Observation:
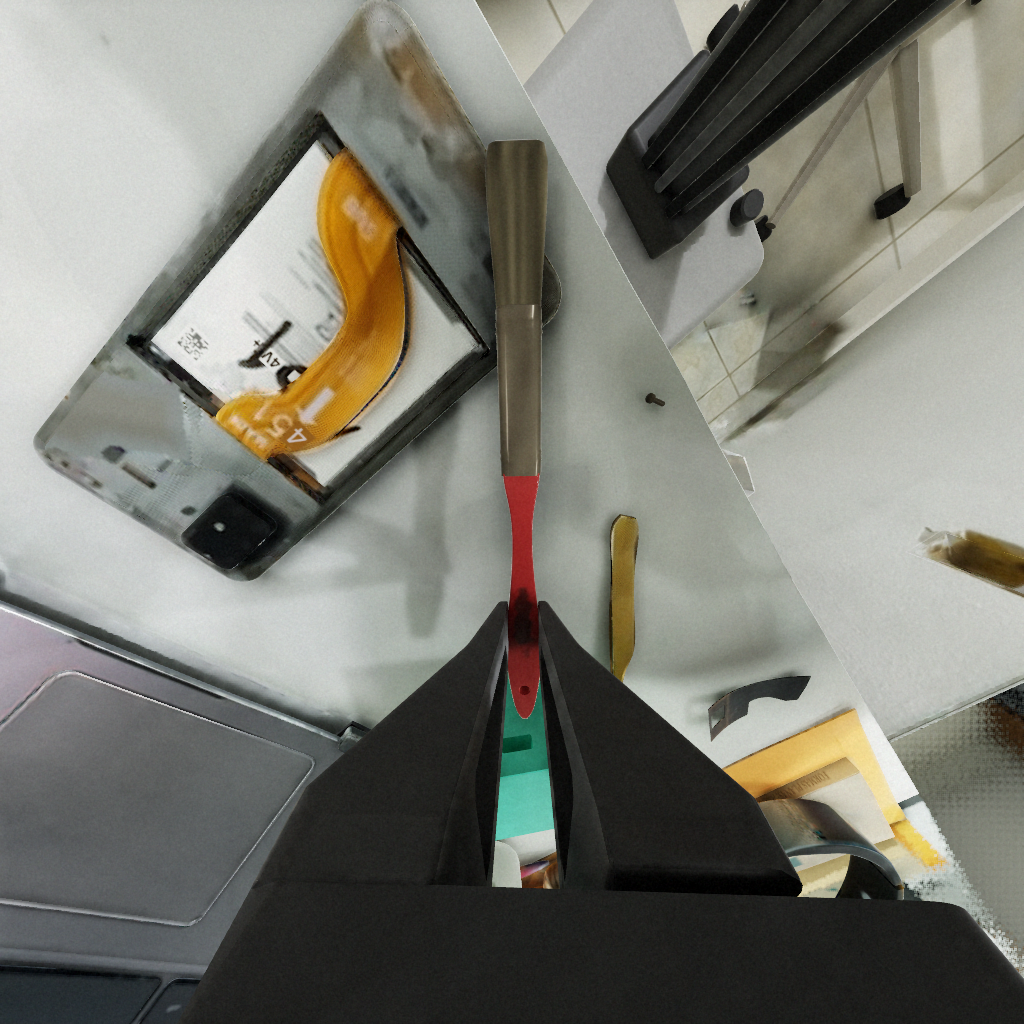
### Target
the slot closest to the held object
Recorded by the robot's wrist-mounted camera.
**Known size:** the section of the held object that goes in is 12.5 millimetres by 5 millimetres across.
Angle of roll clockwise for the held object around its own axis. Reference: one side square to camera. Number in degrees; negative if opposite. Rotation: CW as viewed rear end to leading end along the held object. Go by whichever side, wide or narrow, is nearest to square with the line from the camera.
-1

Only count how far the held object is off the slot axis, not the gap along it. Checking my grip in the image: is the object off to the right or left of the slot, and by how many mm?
Right, 3.6 mm

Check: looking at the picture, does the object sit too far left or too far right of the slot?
Too far right

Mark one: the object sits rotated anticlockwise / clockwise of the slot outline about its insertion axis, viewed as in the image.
clockwise

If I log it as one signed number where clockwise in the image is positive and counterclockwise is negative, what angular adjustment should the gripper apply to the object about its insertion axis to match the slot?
-8°

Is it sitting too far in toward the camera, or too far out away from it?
Too far out away from it

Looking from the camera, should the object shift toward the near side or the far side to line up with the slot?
Near side

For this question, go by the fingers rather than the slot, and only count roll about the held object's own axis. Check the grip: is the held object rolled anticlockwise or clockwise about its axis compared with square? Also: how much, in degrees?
2° anticlockwise

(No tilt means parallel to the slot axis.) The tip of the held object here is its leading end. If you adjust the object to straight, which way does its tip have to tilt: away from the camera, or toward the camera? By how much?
Away from the camera, 8 degrees

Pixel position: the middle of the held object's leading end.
(524, 713)

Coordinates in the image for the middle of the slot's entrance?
(516, 743)

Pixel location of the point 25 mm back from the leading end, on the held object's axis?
(523, 662)

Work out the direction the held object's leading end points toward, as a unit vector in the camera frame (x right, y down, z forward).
[0.03, 0.96, 0.28]

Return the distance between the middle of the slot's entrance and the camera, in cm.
15.9 cm

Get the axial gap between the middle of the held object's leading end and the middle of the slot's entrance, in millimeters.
16.5

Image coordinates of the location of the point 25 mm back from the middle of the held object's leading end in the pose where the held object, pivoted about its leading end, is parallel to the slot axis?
(523, 670)

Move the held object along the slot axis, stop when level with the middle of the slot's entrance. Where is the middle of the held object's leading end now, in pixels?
(525, 739)
